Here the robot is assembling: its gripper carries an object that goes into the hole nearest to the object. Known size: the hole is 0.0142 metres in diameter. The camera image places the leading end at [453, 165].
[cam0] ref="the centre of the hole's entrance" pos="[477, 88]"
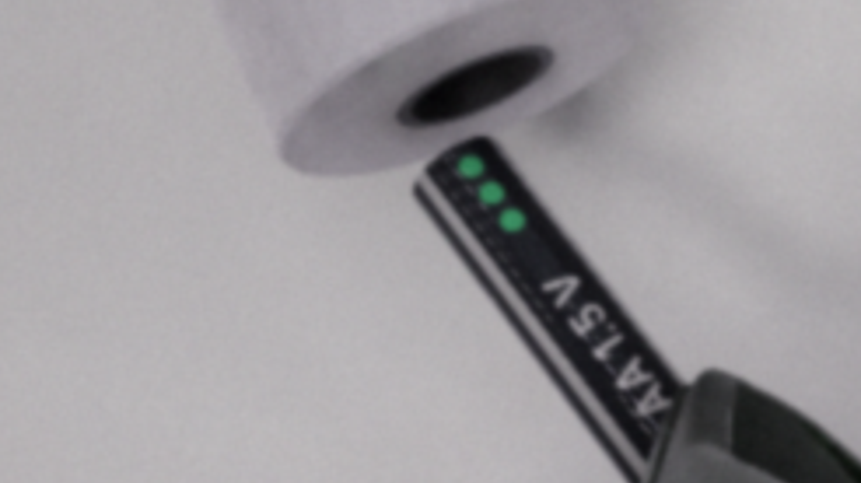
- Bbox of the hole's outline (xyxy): [410, 53, 541, 121]
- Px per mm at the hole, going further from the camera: 3.0
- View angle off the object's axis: 66.5°
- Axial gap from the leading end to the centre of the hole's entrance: 5.8 mm
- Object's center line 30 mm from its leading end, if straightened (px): [579, 428]
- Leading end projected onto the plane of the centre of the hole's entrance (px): [429, 116]
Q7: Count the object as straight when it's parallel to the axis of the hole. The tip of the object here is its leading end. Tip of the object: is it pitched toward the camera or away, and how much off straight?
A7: Away, 9.5°
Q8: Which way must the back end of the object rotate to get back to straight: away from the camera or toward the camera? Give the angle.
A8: Away from the camera, 9.5°
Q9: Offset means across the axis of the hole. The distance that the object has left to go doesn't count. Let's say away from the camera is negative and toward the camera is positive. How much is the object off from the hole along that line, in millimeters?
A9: -2.4 mm
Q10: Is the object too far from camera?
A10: Yes
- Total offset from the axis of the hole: 6.1 mm
